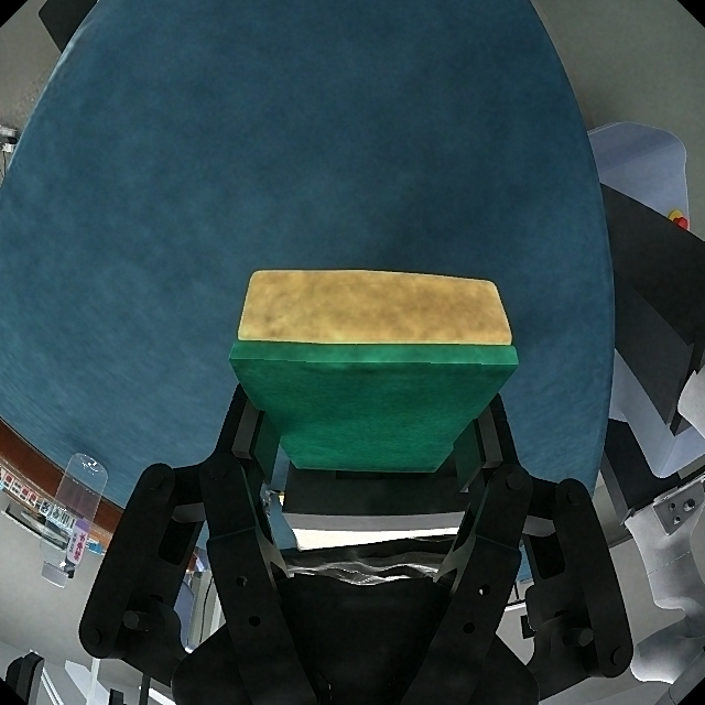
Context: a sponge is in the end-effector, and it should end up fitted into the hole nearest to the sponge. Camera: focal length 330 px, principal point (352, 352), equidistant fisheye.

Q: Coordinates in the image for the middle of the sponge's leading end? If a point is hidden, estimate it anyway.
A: (365, 447)

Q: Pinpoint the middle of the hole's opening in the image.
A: (404, 451)

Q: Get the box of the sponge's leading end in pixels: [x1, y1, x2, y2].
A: [295, 419, 434, 473]

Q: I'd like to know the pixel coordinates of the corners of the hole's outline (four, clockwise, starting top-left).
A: (334, 427), (467, 424), (479, 474), (330, 479)

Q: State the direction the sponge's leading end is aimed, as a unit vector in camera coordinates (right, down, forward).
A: [0.02, 0.55, 0.83]

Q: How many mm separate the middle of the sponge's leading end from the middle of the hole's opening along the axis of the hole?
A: 4.9 mm

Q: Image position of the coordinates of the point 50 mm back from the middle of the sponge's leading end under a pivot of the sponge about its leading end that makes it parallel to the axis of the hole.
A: (365, 374)

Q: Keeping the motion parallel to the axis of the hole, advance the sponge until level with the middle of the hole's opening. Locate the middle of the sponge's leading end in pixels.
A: (365, 452)

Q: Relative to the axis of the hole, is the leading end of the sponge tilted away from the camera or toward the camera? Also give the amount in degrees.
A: Away, 16°

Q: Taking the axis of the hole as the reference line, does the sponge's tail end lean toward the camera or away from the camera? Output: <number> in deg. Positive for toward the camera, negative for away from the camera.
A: 16

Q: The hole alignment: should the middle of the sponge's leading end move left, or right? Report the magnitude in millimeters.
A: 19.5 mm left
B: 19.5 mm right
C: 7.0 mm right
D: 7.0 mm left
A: B

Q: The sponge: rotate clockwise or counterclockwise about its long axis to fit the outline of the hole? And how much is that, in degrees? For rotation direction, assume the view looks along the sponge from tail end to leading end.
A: Counterclockwise, 1°

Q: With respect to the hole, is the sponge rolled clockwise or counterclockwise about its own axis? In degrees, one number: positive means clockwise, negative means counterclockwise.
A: 1

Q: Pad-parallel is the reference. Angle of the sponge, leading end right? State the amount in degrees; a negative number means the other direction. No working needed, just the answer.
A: 1

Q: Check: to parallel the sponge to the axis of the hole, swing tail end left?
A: Yes

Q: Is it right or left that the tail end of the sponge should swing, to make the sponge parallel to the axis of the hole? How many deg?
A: Left, 3°
